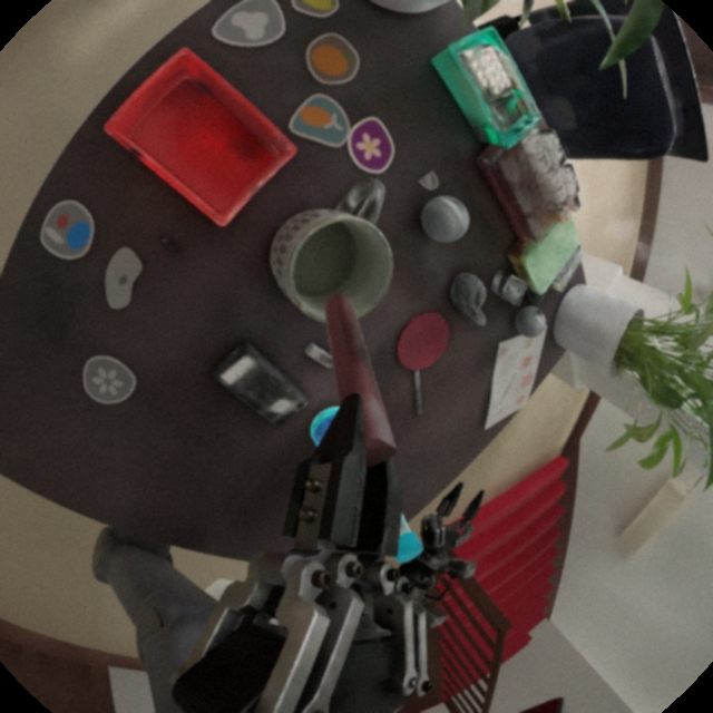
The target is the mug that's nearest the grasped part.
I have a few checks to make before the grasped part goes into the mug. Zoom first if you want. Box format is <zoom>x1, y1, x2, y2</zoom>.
<zoom>160, 120, 460, 420</zoom>
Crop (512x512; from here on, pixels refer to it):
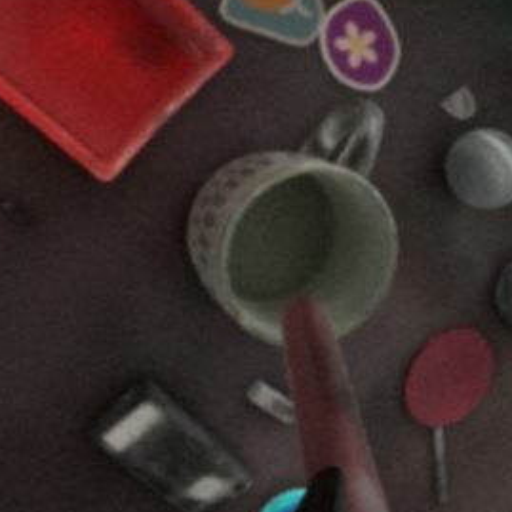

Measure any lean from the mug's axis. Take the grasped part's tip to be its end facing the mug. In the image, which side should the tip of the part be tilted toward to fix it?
Left

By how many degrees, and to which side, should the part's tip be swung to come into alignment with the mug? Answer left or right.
14 degrees, left
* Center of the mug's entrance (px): [313, 259]
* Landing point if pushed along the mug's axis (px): [255, 272]
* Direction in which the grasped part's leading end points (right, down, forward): [-0.16, -0.61, 0.77]
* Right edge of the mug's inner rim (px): [392, 251]

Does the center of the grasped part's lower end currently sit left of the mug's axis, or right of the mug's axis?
Left

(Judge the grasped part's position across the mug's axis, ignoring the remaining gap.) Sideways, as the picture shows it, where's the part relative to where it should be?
Too far left

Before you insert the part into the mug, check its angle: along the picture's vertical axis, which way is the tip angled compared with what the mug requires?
Up

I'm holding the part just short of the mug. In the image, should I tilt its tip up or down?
Down
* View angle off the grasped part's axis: 30°
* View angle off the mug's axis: 26°
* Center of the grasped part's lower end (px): [304, 316]

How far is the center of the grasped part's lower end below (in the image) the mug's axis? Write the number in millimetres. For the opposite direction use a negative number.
3

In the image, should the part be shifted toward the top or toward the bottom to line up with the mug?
Toward the top
